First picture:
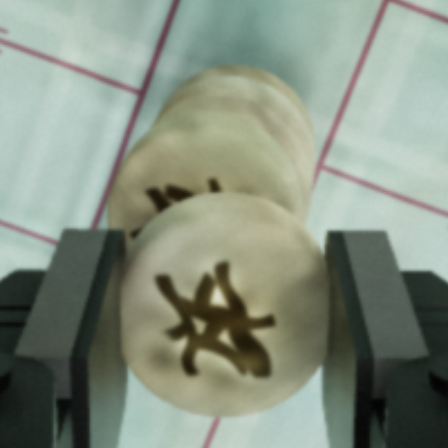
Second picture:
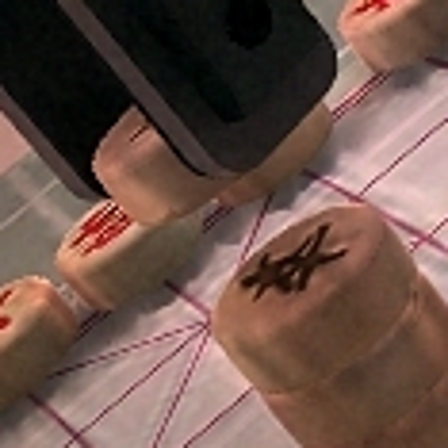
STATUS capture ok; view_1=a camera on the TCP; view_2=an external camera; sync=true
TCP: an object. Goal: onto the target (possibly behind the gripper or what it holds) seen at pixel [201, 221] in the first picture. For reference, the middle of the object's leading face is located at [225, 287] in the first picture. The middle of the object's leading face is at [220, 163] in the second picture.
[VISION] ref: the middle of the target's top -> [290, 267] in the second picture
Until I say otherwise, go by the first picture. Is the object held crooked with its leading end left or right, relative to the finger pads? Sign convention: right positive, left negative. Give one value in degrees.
-0.3
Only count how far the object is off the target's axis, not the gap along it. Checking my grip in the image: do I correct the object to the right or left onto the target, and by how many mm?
Left, 5 mm
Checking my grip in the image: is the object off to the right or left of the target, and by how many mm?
Right, 5 mm
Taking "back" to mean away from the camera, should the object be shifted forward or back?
forward
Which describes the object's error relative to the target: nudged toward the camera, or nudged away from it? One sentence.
It's nudged away from the camera.
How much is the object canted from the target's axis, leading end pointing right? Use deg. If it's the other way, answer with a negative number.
-5.4
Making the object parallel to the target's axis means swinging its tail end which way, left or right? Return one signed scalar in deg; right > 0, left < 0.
-5.4
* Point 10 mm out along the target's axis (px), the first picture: [191, 248]
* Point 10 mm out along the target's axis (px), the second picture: [243, 205]
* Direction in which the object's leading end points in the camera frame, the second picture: [0.60, 0.75, 0.28]
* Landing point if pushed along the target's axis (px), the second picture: [286, 248]
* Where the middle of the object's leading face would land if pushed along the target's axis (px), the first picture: [236, 247]
